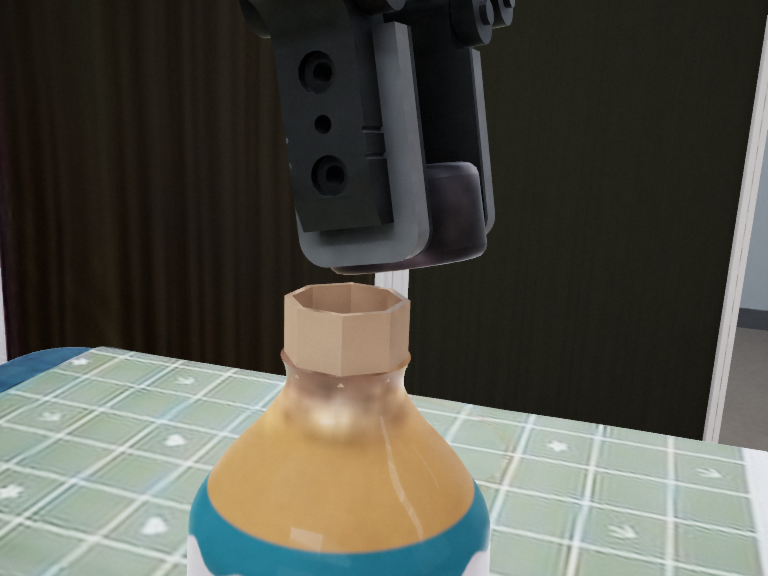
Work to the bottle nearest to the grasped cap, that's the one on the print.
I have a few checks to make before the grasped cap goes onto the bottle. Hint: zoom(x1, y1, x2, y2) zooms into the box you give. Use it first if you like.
zoom(220, 40, 690, 510)
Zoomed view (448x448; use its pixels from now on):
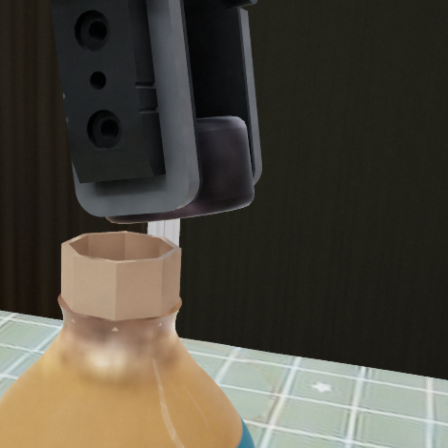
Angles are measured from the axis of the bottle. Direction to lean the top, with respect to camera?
Toward the camera.
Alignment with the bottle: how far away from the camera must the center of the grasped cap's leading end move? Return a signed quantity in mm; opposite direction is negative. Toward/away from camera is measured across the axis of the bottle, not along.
+5.0
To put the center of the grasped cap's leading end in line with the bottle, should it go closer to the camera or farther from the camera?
farther
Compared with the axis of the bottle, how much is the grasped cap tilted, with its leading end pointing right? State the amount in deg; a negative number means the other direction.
+10
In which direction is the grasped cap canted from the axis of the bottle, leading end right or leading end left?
right
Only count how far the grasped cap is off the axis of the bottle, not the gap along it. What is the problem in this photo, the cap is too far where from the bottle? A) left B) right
B
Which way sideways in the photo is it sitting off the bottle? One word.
right
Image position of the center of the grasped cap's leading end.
[180, 214]
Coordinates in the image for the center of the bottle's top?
[121, 245]
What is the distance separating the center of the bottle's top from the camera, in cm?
16.7 cm
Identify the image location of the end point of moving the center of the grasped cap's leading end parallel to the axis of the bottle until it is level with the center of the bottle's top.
[178, 254]
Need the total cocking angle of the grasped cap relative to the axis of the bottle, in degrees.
14
